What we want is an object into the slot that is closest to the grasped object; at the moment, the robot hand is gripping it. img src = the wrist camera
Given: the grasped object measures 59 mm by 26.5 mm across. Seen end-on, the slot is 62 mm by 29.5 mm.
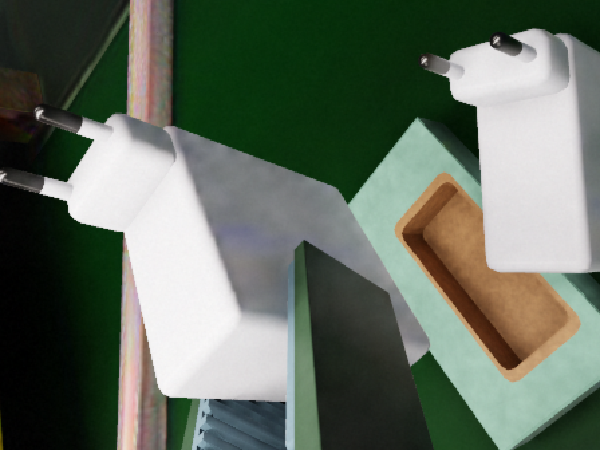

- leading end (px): [353, 287]
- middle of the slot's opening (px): [475, 270]
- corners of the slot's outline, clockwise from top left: [447, 177], [573, 318], [507, 374], [398, 233]
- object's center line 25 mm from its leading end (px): [289, 272]
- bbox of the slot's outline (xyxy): [398, 177, 573, 374]
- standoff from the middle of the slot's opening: 58.4 mm
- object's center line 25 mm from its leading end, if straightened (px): [289, 292]
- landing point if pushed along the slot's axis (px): [461, 278]

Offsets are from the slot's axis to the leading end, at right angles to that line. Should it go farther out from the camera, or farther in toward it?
Farther in toward the camera, 5.7 mm.

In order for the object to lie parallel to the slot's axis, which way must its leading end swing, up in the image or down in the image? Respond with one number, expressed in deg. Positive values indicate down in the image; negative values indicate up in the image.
-12

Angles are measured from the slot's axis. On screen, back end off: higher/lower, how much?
Higher, 12°

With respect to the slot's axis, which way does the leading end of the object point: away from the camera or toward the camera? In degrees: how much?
0°
